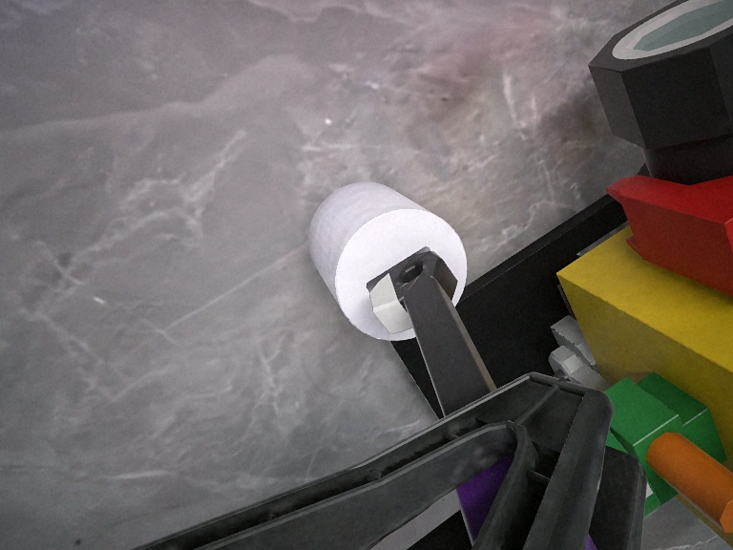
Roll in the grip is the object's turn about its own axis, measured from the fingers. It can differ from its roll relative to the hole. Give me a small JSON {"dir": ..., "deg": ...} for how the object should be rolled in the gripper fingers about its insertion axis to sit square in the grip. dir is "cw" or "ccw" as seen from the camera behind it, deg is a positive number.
{"dir": "cw", "deg": 5.5}
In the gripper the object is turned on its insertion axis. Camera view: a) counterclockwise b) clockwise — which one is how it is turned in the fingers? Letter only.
a
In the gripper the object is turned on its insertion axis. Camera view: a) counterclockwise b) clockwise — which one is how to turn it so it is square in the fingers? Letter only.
b
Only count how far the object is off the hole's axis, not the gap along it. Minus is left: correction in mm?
4.3 mm
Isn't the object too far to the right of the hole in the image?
No
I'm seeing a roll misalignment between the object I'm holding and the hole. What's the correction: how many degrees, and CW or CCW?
7.1° CW
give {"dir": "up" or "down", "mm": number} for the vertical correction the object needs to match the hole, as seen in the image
{"dir": "down", "mm": 6.4}
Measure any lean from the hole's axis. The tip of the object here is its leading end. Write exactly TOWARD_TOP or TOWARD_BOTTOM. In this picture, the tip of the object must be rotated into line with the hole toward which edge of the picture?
TOWARD_BOTTOM
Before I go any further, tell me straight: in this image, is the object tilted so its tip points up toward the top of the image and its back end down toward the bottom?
Yes
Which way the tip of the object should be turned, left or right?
It should be turned to the left.
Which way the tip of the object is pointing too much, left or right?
It points too much to the right.
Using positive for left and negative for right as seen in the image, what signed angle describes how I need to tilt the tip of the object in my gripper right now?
9.2°
